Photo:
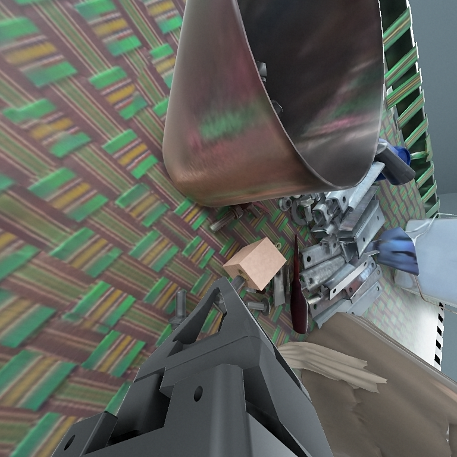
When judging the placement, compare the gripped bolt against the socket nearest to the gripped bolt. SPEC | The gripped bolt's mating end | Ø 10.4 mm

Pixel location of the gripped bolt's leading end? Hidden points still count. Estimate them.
(241, 278)
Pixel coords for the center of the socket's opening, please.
(243, 274)
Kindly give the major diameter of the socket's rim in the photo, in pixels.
14 px
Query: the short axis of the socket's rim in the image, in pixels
4 px
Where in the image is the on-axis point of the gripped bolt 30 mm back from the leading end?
(221, 301)
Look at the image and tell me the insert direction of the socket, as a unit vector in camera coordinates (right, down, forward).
[0.72, -0.56, 0.40]
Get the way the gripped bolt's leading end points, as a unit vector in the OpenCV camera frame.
[0.67, -0.57, 0.48]
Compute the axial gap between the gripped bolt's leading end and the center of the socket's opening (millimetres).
1.5 mm
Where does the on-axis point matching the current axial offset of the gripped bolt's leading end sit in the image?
(242, 275)
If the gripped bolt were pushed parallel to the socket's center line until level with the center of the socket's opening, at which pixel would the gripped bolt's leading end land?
(242, 277)
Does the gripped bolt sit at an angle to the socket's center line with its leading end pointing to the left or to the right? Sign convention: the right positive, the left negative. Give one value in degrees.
-3.4
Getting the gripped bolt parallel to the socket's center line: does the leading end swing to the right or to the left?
Right
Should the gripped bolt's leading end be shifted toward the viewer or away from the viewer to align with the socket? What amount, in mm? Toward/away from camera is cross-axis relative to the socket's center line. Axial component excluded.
Can't tell exactly from this view: probably between 19.0 mm toward and 3.0 mm toward. I'd look again from closer, or from another side.
